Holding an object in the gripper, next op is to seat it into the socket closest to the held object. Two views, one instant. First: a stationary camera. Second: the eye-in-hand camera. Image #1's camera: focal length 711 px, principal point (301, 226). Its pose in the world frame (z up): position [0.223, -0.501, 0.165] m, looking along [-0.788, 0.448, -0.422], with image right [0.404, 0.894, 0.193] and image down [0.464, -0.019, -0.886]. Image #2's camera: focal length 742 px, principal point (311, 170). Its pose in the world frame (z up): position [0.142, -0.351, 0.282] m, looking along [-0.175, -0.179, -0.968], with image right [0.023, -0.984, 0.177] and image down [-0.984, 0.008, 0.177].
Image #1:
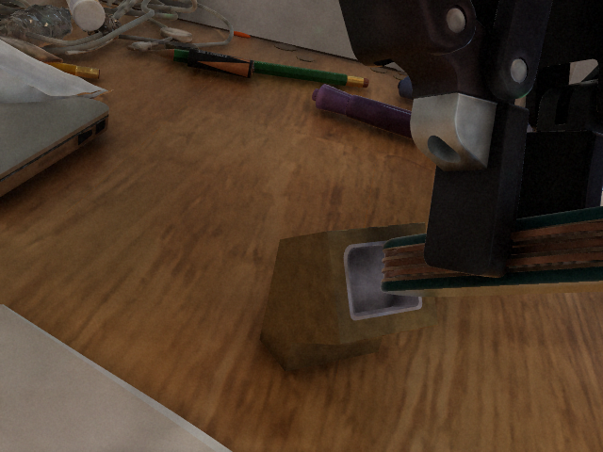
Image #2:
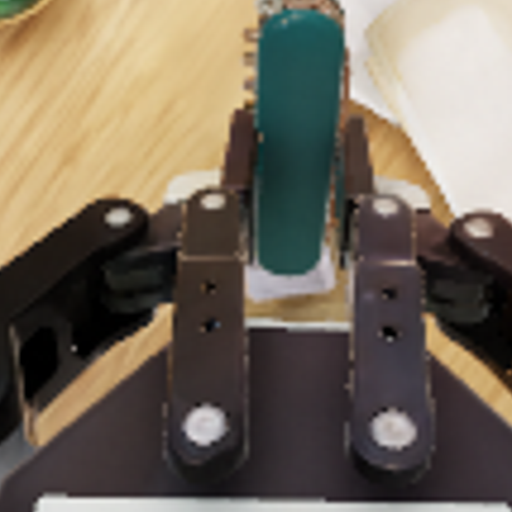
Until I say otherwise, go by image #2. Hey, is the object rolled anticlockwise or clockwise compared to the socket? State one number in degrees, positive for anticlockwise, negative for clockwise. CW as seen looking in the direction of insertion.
-12
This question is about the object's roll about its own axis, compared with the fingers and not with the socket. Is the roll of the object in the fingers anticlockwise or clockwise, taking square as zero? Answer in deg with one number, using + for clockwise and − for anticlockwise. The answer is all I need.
1
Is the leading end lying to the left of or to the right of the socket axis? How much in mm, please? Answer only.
0 mm
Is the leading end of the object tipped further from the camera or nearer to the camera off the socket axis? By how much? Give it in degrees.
0°
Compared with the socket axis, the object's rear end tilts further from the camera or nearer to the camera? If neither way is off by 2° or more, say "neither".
neither
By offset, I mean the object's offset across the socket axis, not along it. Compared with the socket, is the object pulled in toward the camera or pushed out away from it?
Pulled in
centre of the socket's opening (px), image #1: (383, 277)
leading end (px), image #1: (395, 270)
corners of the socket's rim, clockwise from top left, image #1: (345, 248), (411, 241), (419, 305), (353, 317)
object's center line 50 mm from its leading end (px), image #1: (527, 258)
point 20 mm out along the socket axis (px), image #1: (428, 274)
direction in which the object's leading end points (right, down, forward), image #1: [-0.50, 0.11, 0.86]
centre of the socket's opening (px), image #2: (287, 267)
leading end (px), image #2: (288, 261)
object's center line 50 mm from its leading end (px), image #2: (293, 137)
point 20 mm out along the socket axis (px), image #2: (287, 225)
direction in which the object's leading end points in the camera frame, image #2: [-0.05, 0.72, 0.70]
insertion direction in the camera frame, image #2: [-0.02, 0.72, 0.70]
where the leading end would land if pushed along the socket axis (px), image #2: (288, 273)
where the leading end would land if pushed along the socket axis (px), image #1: (382, 271)
